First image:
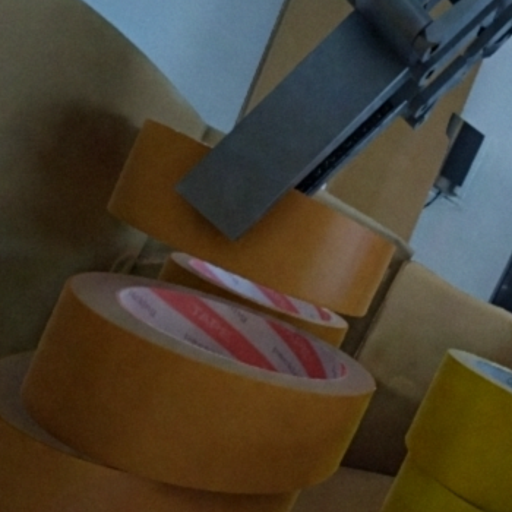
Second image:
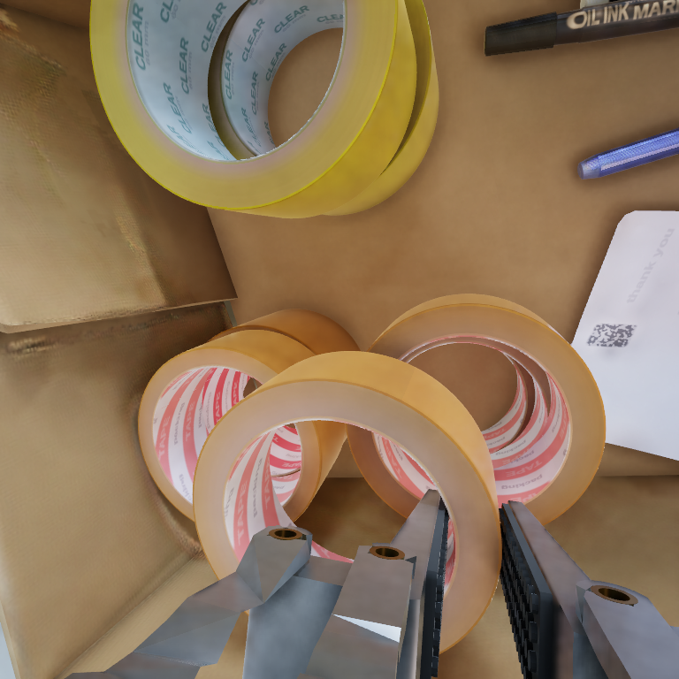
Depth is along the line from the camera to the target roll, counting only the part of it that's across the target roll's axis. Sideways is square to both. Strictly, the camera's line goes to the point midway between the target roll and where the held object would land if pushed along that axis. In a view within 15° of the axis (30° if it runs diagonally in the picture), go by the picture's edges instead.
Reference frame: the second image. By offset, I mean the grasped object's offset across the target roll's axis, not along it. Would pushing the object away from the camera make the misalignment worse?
Yes

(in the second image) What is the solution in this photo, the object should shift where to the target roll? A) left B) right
B

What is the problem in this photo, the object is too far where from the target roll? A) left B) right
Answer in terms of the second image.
A

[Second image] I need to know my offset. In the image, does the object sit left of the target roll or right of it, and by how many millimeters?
Left of it, 35.9 mm
